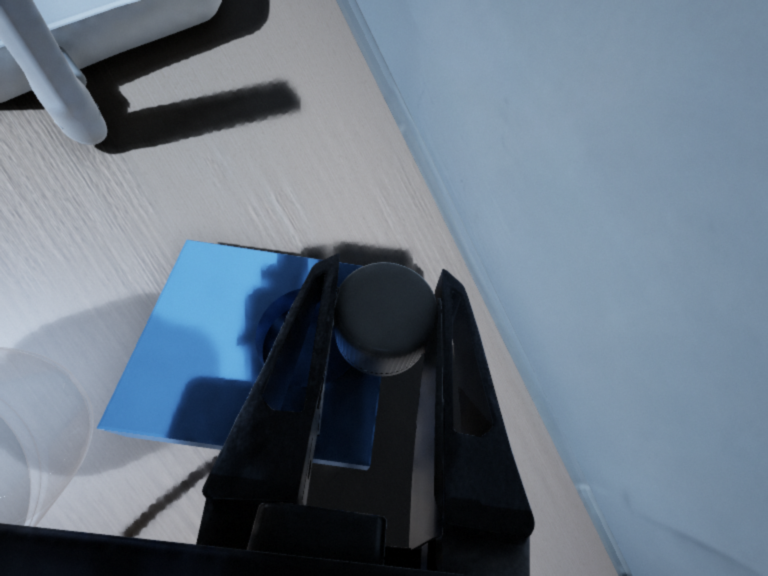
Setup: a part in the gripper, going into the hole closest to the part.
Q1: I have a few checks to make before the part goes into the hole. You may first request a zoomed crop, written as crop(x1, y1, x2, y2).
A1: crop(180, 130, 600, 550)
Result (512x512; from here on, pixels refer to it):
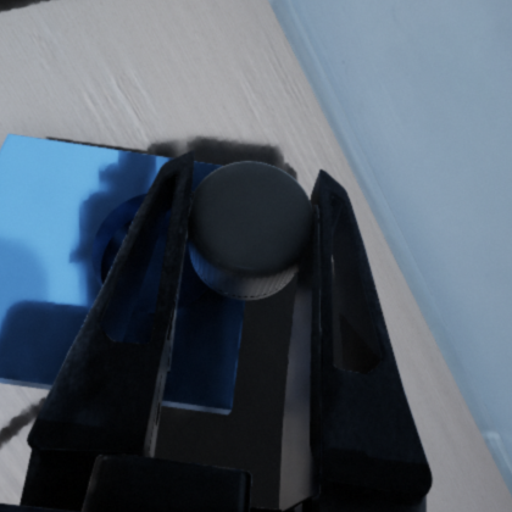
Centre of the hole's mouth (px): [159, 248]
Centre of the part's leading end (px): [245, 244]
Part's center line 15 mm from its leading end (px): [250, 220]
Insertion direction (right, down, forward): [-0.09, 0.49, 0.87]
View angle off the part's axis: 22°
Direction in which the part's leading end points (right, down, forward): [-0.08, 0.48, 0.88]
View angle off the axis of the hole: 23°
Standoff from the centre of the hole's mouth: 2.2 mm
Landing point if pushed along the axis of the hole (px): [245, 247]
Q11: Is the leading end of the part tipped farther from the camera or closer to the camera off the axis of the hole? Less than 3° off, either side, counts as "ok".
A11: ok
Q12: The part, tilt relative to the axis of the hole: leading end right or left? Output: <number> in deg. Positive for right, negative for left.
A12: 1
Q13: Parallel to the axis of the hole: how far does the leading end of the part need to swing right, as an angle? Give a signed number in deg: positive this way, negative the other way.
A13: -1
